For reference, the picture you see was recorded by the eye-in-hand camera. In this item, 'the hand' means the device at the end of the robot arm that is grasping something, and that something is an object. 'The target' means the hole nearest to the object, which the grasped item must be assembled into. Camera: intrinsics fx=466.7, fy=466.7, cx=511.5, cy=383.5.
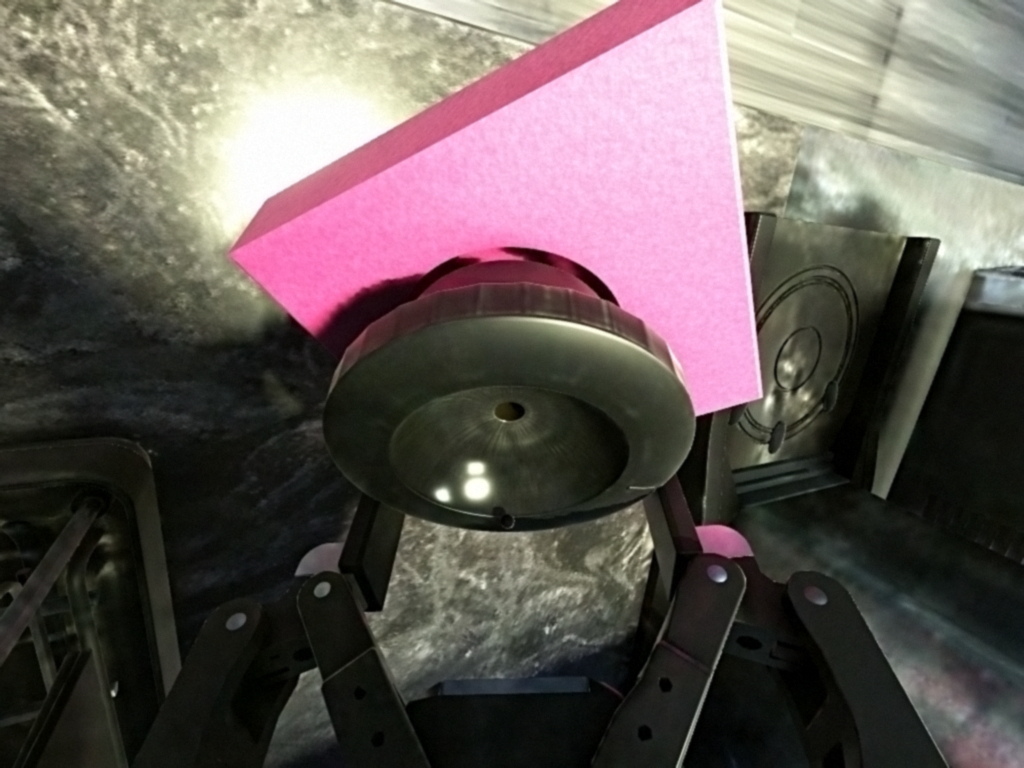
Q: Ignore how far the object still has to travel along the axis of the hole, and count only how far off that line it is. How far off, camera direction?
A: 3 mm too close to the camera.
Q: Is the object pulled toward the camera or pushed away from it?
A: pulled
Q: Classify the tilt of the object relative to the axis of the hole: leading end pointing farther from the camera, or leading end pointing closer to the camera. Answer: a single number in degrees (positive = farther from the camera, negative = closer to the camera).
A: -1.1
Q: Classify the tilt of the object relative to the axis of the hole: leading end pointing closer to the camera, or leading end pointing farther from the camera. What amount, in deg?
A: closer, 1.1°
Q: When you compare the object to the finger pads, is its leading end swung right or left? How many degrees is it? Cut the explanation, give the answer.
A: right, 0.3°
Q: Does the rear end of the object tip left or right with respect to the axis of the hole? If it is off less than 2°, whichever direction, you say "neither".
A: neither
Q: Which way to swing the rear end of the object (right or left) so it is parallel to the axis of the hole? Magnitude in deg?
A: right, 1.5°
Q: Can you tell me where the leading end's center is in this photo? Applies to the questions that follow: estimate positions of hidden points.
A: [509, 347]
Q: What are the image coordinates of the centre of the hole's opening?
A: [507, 351]
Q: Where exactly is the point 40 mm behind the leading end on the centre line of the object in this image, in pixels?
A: [509, 457]
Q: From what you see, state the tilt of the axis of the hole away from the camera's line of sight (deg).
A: 43.2°
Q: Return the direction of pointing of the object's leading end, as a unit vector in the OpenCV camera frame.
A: [-0.01, -0.75, 0.67]
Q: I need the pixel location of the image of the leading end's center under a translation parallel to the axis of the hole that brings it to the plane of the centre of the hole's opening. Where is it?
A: [509, 344]
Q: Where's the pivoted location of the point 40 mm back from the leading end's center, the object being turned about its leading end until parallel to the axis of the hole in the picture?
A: [513, 455]
